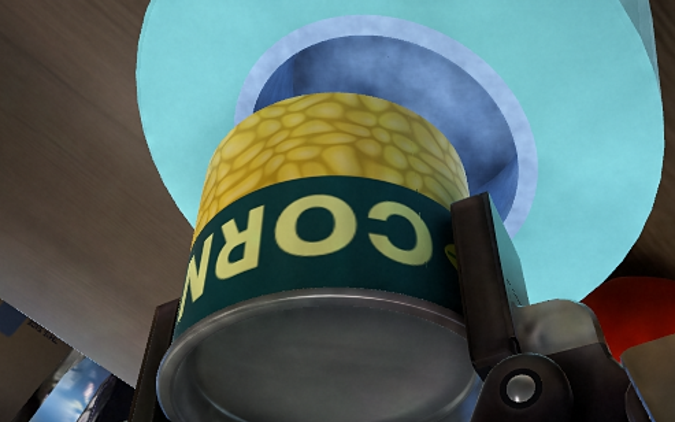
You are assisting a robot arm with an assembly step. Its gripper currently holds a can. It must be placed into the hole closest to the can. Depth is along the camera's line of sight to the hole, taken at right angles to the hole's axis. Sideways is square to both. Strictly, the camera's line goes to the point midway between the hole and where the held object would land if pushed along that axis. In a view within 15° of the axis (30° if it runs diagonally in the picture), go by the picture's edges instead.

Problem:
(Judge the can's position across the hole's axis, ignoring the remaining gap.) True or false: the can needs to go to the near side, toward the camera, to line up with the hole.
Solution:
True
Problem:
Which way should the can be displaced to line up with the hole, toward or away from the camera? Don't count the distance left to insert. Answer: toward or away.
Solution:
toward
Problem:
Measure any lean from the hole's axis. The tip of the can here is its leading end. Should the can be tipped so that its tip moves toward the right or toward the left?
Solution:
Its tip should move toward the right.
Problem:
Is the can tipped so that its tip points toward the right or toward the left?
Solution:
Its tip points toward the left.
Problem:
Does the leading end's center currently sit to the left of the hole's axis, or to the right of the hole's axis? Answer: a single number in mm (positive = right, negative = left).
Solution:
-5.9
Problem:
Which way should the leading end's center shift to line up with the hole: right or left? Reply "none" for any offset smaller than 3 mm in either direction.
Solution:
Right
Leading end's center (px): (337, 202)
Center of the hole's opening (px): (379, 168)
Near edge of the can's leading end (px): (382, 97)
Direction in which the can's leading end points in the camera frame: [-0.03, -0.75, 0.66]
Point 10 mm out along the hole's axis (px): (368, 192)
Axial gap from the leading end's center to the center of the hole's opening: 9.7 mm
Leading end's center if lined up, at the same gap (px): (369, 191)
